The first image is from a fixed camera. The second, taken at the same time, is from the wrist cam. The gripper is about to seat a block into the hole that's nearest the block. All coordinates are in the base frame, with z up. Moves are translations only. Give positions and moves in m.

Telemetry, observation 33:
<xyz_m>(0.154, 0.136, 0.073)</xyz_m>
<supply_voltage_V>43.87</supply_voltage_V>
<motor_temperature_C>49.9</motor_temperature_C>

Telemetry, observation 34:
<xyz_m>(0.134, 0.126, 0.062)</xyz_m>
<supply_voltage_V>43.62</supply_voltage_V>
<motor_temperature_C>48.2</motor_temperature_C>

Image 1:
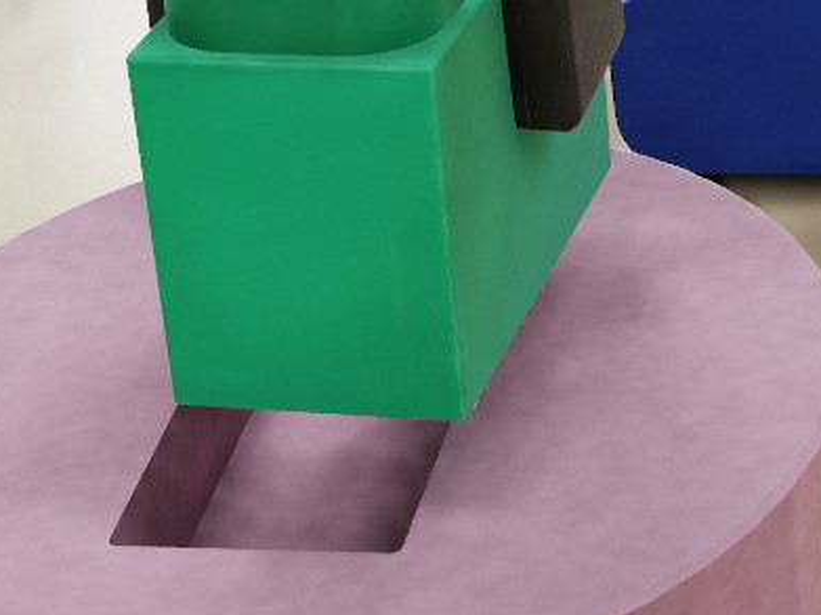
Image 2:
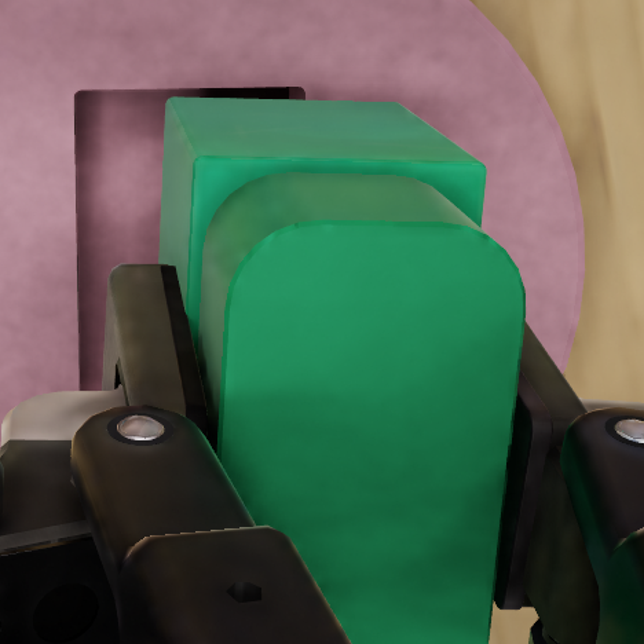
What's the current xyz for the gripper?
(0.134, 0.126, 0.062)
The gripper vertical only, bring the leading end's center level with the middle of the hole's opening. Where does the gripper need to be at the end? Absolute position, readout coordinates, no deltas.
(0.134, 0.126, 0.050)
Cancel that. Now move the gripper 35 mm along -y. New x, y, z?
(0.134, 0.091, 0.062)
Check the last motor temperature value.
48.2 C
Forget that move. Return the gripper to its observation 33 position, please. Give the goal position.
(0.154, 0.136, 0.073)
